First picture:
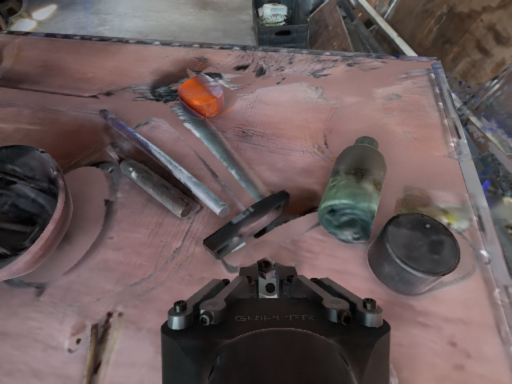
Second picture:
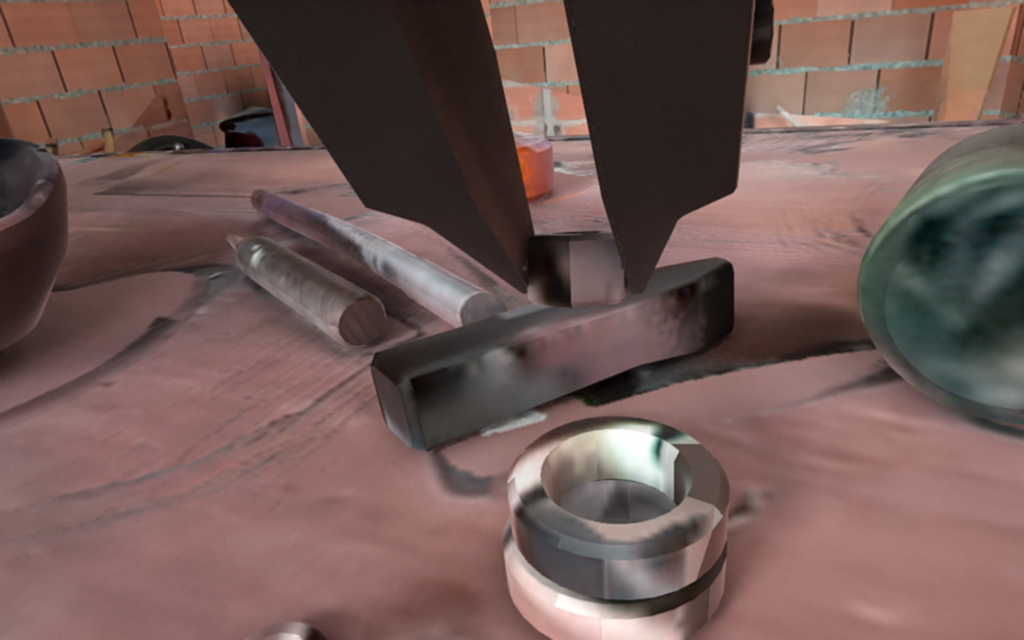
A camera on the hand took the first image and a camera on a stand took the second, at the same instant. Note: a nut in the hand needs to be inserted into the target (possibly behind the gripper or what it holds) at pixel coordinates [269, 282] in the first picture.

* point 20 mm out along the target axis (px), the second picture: (611,371)
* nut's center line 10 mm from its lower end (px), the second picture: (577,232)
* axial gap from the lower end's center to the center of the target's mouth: 33.9 mm
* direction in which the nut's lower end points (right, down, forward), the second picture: [0.04, 0.98, 0.17]
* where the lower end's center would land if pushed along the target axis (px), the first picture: (264,286)
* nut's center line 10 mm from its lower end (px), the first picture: (265,264)
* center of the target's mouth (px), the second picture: (615,472)
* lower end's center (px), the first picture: (265,272)
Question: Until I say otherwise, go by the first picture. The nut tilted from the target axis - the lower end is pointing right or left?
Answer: right
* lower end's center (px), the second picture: (579,300)
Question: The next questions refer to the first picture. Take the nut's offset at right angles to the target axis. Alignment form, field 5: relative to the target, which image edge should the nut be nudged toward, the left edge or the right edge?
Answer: Right edge
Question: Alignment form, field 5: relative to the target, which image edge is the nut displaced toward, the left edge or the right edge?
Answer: Left edge
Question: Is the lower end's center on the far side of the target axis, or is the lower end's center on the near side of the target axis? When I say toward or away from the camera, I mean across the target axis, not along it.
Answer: near side
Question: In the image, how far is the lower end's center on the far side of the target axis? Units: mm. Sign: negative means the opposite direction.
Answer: -4.1
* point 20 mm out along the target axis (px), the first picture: (269,274)
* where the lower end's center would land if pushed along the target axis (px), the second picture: (589,483)
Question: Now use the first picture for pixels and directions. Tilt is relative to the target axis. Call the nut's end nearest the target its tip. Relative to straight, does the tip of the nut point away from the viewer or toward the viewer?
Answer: toward
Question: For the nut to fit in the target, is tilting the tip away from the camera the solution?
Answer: Yes
